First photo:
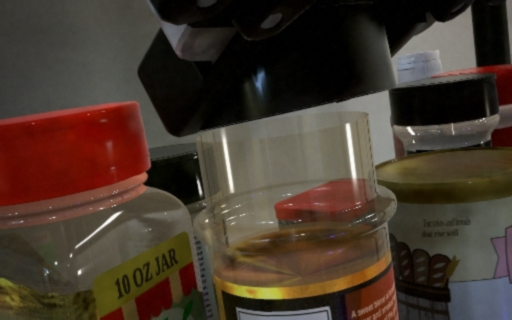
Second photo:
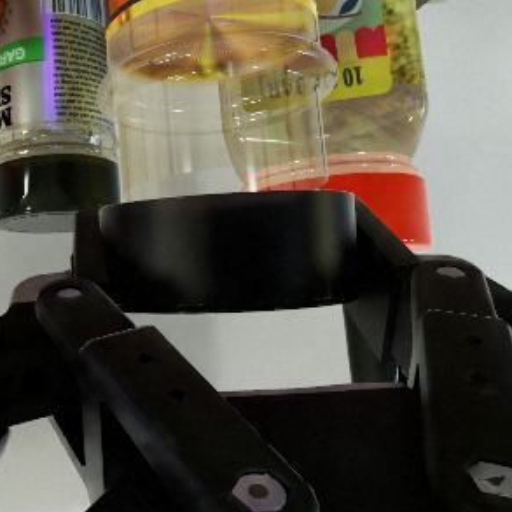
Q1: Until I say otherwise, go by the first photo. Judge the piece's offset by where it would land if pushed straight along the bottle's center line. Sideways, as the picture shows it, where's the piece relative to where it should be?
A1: Too far right
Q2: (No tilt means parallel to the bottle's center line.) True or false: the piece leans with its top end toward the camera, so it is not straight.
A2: False
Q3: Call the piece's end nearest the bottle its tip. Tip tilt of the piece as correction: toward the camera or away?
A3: As correction, the tip should be tilted 5° away from the camera.
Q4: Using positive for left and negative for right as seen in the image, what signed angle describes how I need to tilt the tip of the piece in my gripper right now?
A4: 4°
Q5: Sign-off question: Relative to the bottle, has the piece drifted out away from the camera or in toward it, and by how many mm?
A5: In toward the camera, 1.6 mm
